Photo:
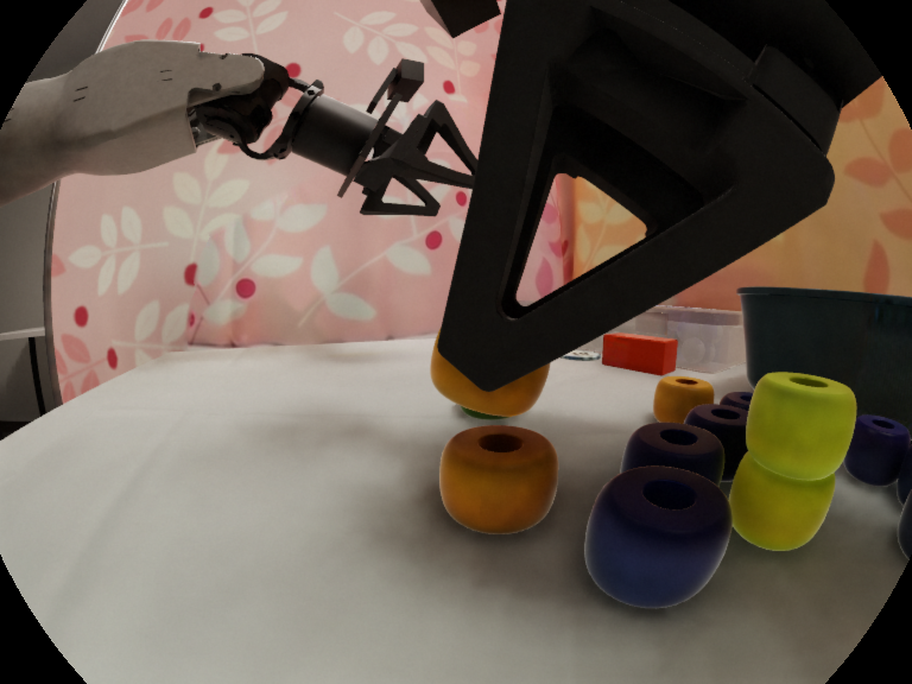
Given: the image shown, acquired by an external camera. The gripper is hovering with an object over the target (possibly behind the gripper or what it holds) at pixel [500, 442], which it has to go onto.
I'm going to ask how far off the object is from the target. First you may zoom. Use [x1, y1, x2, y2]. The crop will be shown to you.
[390, 280, 650, 540]
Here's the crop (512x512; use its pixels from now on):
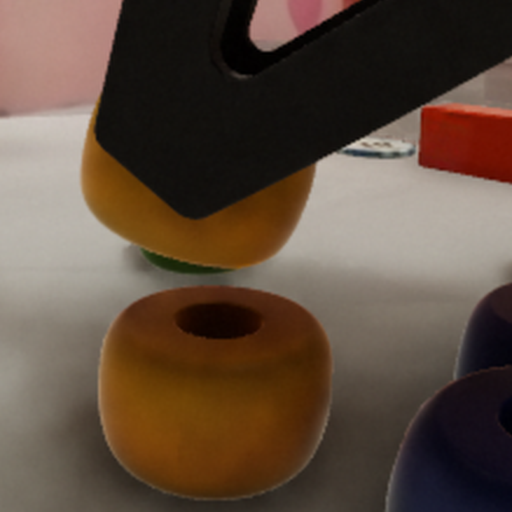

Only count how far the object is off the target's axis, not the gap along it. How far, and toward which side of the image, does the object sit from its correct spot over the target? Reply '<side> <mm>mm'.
left 5.3mm

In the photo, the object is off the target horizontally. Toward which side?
The left side

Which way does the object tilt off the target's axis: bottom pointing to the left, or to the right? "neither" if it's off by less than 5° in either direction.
Left

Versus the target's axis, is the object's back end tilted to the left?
No

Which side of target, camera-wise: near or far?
Far.

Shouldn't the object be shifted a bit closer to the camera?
Yes

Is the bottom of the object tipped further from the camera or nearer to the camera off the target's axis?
Further

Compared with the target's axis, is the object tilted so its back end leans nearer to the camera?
Yes
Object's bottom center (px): (178, 228)
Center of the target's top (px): (218, 318)
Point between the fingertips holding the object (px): (172, 149)
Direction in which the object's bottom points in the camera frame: [-0.25, 0.95, 0.18]

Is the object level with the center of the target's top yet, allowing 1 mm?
No
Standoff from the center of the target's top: 8.6 mm
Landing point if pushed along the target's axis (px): (177, 291)
